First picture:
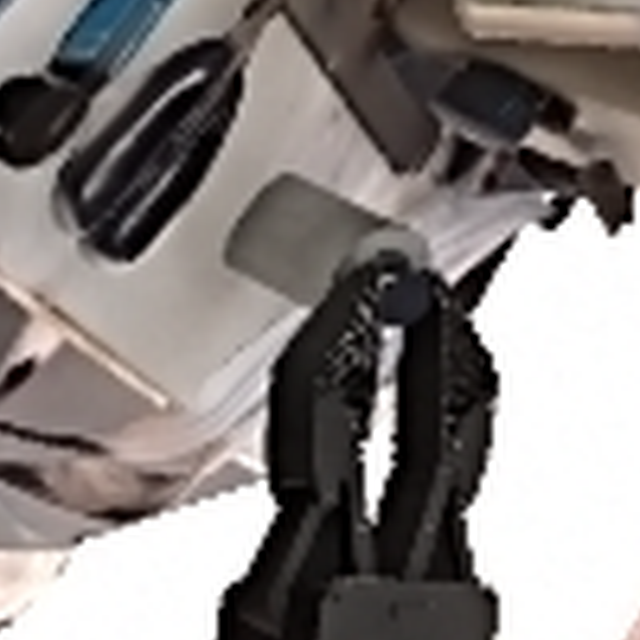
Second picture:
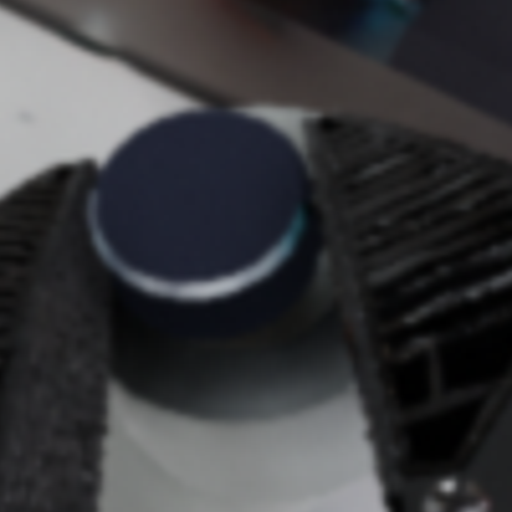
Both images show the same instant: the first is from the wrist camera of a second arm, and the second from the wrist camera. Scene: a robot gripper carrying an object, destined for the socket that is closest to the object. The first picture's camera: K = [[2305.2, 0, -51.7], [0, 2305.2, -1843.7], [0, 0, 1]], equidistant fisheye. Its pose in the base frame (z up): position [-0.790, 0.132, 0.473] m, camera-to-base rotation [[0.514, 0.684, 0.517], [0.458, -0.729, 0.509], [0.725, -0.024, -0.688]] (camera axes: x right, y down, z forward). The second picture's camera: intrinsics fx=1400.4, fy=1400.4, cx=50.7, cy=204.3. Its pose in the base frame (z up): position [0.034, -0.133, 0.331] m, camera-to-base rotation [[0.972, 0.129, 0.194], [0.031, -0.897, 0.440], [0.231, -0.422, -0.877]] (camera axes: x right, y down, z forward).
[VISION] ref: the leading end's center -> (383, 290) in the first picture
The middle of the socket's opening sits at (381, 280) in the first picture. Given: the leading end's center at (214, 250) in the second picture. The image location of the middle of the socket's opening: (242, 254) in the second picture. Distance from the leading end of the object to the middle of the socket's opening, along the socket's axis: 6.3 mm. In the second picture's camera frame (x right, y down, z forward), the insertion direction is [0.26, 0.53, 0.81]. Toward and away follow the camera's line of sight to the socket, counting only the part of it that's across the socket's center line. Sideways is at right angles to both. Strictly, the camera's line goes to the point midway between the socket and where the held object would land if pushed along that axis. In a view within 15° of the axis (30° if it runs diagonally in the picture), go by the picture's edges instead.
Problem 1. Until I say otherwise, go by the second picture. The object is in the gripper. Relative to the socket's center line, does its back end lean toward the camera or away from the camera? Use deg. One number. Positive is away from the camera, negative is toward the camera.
-1
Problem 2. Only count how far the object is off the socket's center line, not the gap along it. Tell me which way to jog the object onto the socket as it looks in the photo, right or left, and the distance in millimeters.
Right, 3.1 millimeters
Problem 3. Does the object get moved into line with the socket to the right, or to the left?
right
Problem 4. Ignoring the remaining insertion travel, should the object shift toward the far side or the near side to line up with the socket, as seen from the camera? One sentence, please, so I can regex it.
It should shift toward the far side.
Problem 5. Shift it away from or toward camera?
Away
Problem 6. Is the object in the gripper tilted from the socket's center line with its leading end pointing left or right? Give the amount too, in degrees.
0°
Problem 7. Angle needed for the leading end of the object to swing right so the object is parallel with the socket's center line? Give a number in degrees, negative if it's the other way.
0
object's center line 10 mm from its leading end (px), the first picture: (400, 298)
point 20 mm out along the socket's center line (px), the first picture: (414, 295)
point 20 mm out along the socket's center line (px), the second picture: (216, 166)
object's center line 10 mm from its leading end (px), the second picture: (201, 208)
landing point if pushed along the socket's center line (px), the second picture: (223, 275)
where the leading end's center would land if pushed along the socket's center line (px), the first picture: (373, 285)
